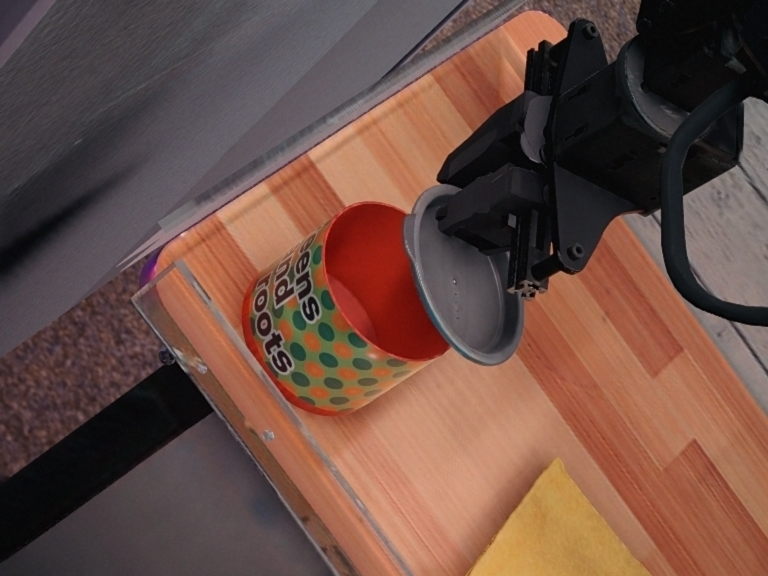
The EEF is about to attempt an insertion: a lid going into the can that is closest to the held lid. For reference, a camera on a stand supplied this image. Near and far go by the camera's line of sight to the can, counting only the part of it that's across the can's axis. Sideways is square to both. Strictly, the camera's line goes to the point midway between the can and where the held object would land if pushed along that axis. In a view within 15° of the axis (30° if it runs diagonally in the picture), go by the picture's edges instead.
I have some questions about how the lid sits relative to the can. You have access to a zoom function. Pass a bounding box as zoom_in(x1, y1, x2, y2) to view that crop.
zoom_in(240, 170, 640, 570)
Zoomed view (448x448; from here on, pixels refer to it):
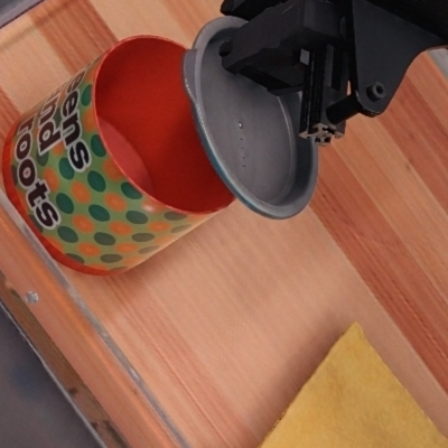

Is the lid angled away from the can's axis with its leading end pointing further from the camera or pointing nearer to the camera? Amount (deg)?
11° nearer

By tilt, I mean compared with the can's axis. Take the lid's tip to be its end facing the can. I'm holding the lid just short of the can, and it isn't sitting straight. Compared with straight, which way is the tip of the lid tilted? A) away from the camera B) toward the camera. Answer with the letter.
B

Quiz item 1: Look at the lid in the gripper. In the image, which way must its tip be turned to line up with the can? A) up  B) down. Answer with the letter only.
B

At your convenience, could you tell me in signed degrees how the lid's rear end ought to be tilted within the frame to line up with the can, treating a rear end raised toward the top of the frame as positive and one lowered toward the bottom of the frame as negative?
+12°

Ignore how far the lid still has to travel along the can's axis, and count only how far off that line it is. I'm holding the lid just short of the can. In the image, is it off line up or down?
down

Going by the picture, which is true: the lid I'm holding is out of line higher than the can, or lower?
lower

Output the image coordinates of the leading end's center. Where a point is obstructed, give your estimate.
[240, 122]

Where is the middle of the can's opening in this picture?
[173, 123]

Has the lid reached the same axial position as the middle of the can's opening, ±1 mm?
No

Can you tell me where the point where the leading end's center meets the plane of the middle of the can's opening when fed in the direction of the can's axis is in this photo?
[185, 159]
